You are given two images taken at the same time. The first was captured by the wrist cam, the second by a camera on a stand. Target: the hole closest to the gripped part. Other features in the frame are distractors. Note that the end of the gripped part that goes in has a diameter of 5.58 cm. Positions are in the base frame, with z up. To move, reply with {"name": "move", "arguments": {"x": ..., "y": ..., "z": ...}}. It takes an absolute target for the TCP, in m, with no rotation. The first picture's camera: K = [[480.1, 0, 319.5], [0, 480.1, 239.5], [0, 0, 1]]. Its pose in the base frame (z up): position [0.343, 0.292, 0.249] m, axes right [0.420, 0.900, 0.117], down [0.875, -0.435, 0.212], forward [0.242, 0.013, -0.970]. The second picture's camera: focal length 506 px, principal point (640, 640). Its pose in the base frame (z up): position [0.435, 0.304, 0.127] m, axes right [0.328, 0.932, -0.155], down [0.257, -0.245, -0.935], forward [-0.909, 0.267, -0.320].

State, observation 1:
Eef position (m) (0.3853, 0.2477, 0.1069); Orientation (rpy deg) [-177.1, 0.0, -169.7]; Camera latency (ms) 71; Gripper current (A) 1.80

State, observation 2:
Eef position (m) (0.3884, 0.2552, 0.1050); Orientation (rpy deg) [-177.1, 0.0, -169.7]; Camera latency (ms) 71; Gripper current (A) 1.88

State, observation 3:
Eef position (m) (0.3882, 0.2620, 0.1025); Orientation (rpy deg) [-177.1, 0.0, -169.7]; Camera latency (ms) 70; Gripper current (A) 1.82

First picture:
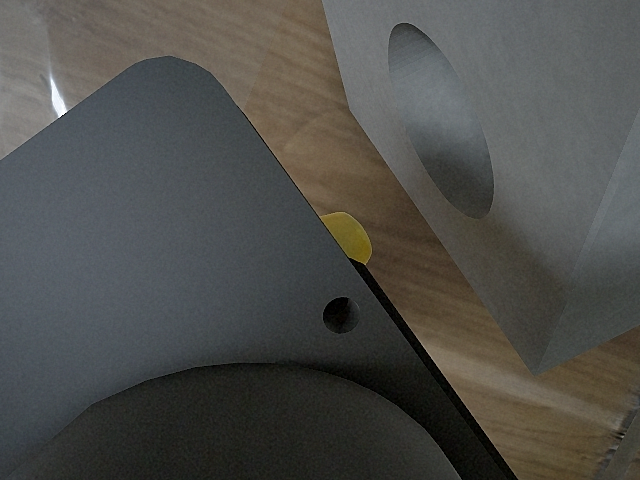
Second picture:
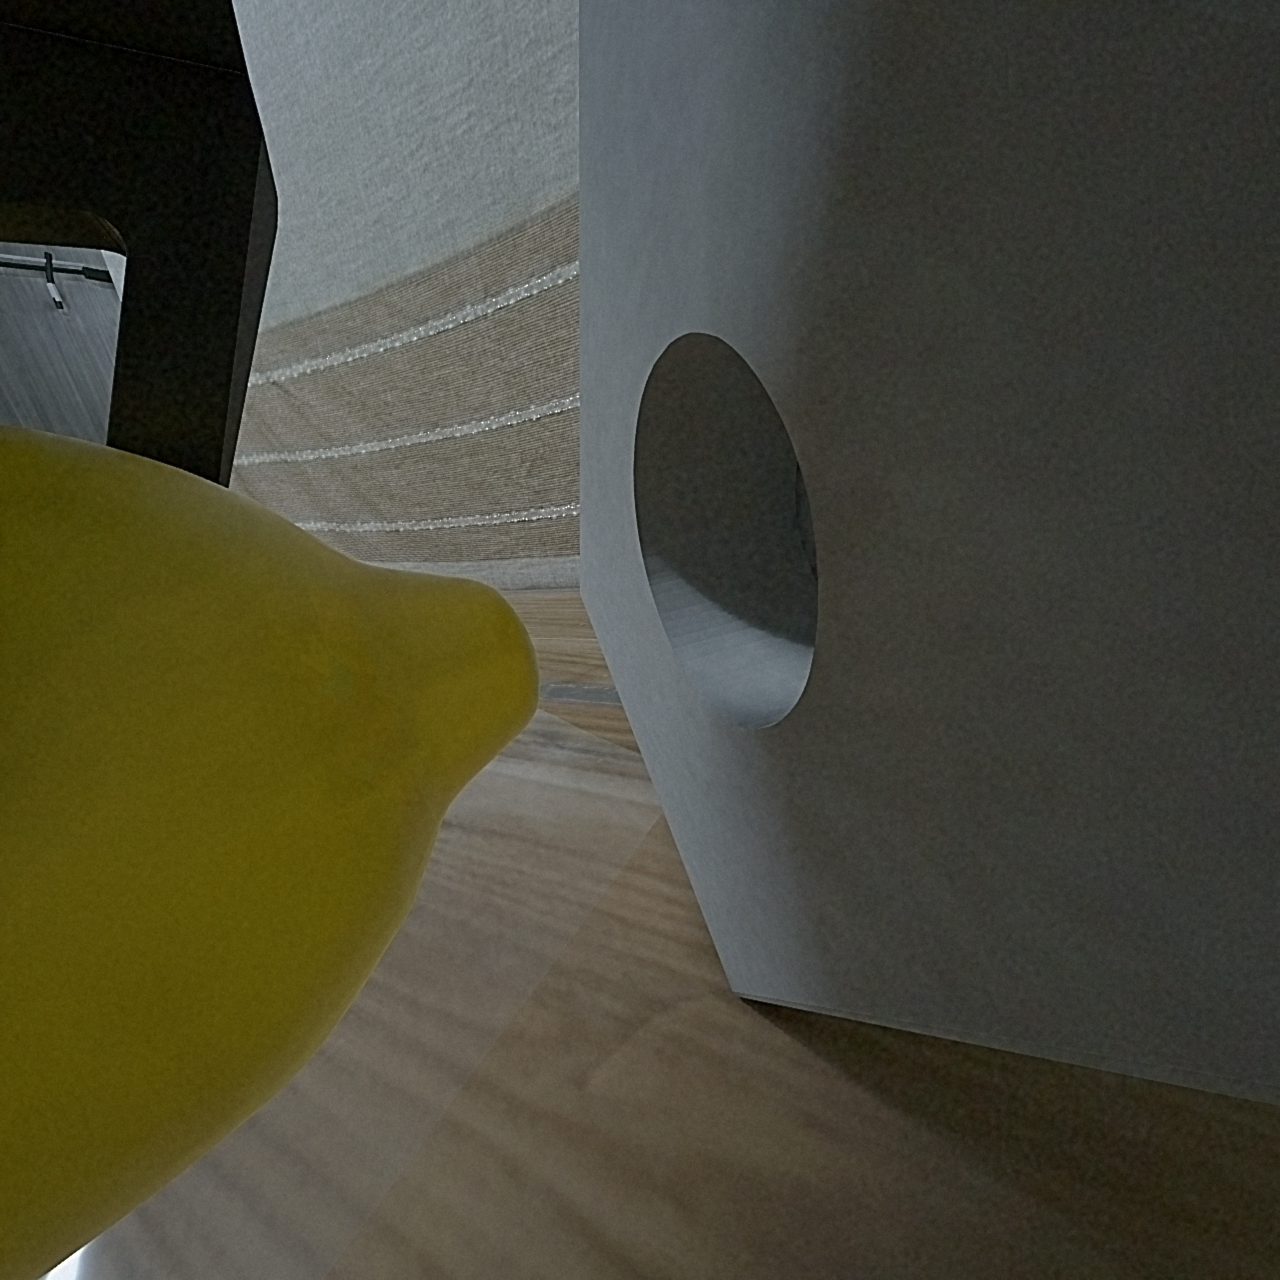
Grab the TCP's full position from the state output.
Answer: (0.3882, 0.2620, 0.1025)
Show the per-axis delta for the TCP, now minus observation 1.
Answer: (0.0029, 0.0143, -0.0044)
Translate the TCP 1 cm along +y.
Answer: {"name": "move", "arguments": {"x": 0.3882, "y": 0.2720, "z": 0.1025}}
